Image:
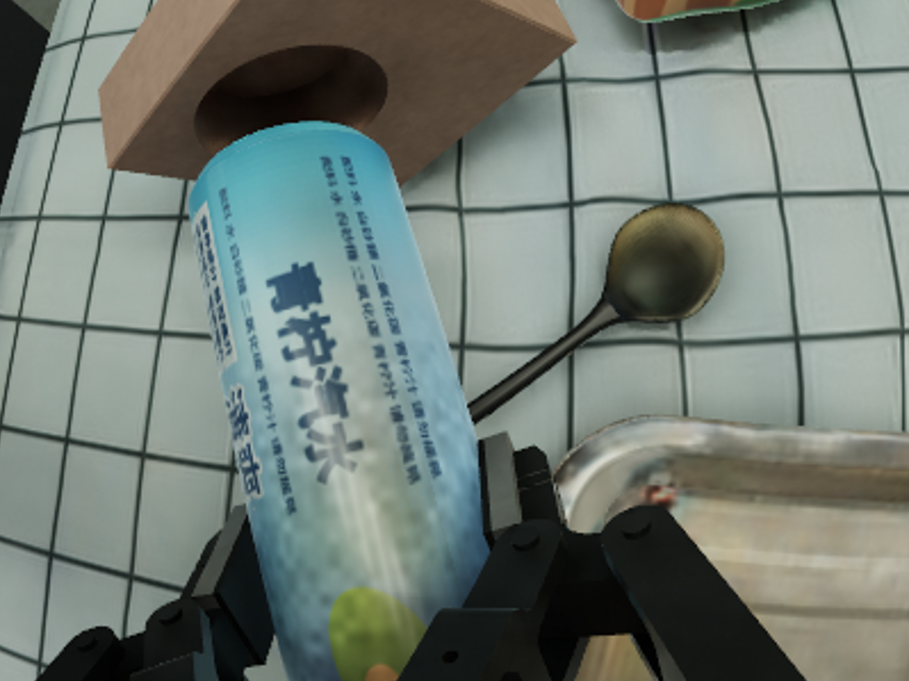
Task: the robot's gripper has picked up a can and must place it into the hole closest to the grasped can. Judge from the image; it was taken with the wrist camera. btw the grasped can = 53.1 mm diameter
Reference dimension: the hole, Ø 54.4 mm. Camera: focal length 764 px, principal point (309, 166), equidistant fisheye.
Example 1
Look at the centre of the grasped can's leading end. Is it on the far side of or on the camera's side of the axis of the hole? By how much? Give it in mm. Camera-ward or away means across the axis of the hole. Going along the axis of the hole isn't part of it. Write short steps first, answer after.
Leading end at (286, 173), hole at (292, 110)
Gap along the axis ≈ 18.1 mm
Pushed straight in, it lands at (271, 117)
Its miss has a component of 0.3 px away from the camera
Scale that way ≈ 2.04 px/mm
Offset = 0.3 / 2.04 = 0.1 mm
So: Far side, 0.1 mm

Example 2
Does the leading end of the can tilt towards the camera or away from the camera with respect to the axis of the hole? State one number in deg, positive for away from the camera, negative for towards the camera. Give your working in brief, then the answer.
If it were straight, the can would be seen about 61° from end-on
It's seen about 61° from end-on
Its tail end leans 61 - 61 = 0°
So: 0
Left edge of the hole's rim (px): (196, 137)
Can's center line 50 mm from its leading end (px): (331, 354)
